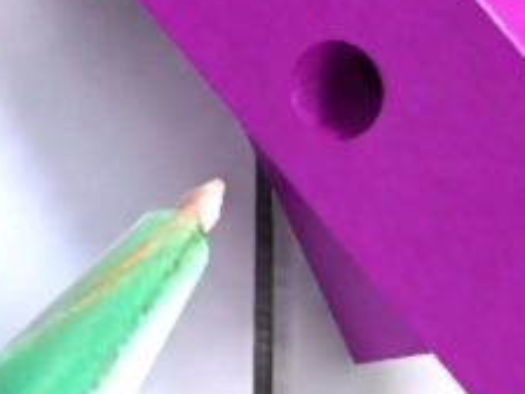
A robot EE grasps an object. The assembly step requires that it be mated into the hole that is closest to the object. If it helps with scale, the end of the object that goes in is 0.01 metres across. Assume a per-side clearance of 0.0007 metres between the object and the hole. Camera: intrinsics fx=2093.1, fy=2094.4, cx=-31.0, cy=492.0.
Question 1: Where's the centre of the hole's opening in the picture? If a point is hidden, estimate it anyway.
x=336, y=90
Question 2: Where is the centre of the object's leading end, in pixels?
x=219, y=183
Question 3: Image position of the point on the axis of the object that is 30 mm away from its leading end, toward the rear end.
x=65, y=381
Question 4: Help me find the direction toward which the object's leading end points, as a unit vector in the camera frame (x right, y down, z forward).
[0.55, -0.70, 0.46]
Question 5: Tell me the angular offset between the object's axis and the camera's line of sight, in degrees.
52°
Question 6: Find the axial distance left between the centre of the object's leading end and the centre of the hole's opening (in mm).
33 mm
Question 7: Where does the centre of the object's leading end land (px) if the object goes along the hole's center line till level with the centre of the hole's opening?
x=355, y=105
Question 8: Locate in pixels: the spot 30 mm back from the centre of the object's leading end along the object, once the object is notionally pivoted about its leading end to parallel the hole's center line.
x=65, y=271
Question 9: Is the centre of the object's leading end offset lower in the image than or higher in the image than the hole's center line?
lower
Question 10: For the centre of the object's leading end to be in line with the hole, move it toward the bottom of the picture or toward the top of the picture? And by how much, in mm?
up, 3 mm
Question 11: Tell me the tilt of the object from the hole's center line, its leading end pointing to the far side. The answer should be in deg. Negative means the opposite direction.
-17
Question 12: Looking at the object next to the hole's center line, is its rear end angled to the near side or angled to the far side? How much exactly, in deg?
far side, 17°
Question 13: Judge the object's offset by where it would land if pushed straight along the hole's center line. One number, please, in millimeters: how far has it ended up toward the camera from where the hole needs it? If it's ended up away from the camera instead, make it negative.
+1 mm
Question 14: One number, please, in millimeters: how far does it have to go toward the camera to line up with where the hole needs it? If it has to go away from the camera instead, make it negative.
-1 mm
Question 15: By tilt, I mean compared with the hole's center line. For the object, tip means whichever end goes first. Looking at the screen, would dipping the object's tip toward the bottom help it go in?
Yes
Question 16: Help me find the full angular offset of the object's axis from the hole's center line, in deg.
25°
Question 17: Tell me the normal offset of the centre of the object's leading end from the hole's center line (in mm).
3 mm
